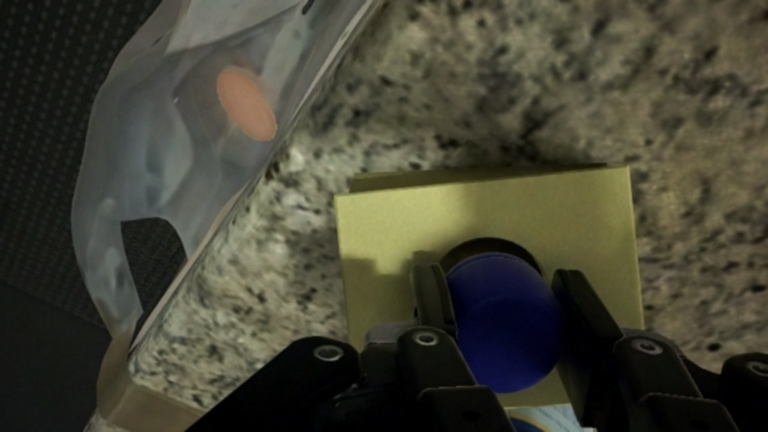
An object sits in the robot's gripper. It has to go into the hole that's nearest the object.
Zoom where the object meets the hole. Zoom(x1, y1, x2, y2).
zoom(370, 180, 620, 430)
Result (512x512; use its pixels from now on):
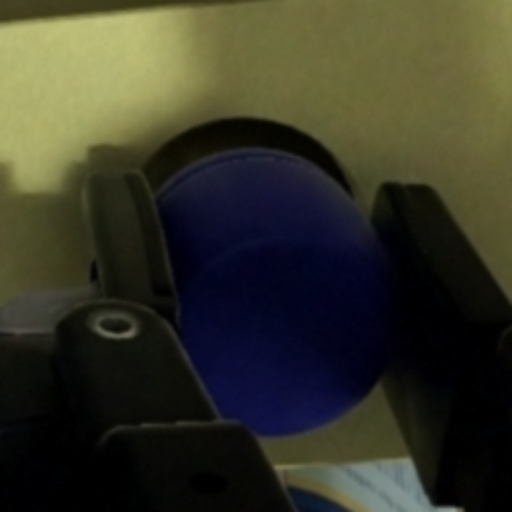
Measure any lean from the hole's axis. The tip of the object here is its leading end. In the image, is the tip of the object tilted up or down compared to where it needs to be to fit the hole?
up
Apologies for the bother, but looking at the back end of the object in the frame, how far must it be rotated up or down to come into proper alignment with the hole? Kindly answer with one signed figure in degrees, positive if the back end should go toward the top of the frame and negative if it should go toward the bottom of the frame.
+17°
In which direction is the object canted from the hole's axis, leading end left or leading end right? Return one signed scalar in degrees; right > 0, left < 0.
-7
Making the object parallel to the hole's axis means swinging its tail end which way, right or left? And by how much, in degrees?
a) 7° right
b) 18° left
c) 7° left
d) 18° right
c
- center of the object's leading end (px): (243, 248)
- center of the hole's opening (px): (243, 244)
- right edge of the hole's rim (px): (373, 246)
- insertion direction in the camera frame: [0.11, -0.02, 0.99]
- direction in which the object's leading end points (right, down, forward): [-0.02, -0.31, 0.95]
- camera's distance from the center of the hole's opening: 18.2 cm
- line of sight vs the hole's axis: 9°
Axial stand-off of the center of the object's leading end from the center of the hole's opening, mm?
Can't tell exactly from nearly end-on: probably 0 to 17 mm. A look from the side would help.
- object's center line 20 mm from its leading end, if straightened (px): (252, 274)
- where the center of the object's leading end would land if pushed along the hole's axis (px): (241, 243)
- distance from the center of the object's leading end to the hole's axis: 0.2 mm
